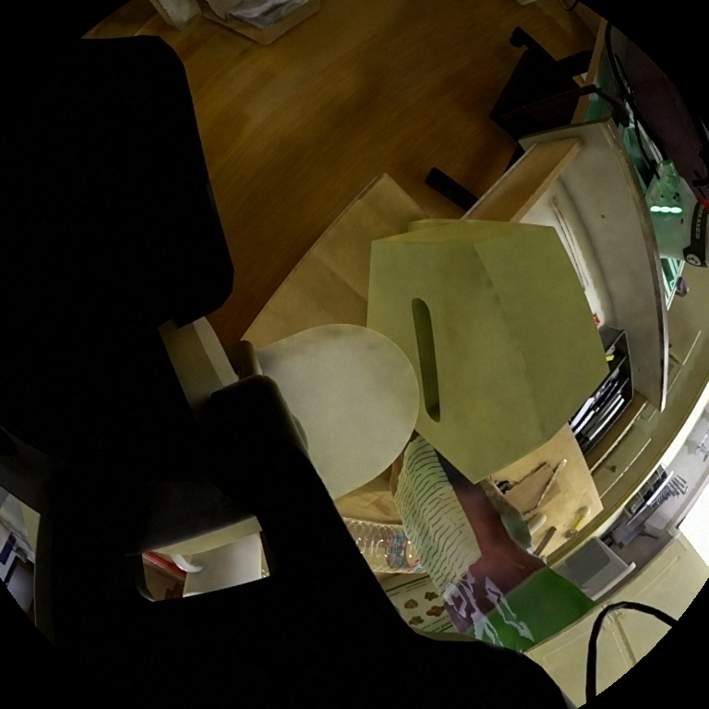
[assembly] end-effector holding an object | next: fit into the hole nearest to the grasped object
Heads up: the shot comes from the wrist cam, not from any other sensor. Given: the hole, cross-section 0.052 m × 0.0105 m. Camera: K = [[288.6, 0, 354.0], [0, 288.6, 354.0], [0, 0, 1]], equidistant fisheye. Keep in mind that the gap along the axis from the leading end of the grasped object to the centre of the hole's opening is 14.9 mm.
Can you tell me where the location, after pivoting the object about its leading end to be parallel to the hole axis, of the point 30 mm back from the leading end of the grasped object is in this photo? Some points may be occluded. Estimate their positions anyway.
(318, 426)
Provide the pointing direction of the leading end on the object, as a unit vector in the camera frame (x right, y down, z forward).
[0.88, -0.39, 0.29]
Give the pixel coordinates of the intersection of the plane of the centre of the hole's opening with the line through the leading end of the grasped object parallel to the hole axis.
(453, 360)
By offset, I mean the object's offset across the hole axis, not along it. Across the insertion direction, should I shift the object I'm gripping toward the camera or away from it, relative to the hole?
I should shift it away from the camera.
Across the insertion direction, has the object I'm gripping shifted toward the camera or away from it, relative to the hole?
It has shifted toward the camera.
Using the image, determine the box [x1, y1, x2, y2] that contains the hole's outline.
[411, 298, 440, 422]
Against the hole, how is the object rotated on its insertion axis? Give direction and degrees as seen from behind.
Anticlockwise 4°
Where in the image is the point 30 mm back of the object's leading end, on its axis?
(319, 428)
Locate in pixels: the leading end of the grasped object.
(414, 380)
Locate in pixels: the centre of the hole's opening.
(428, 366)
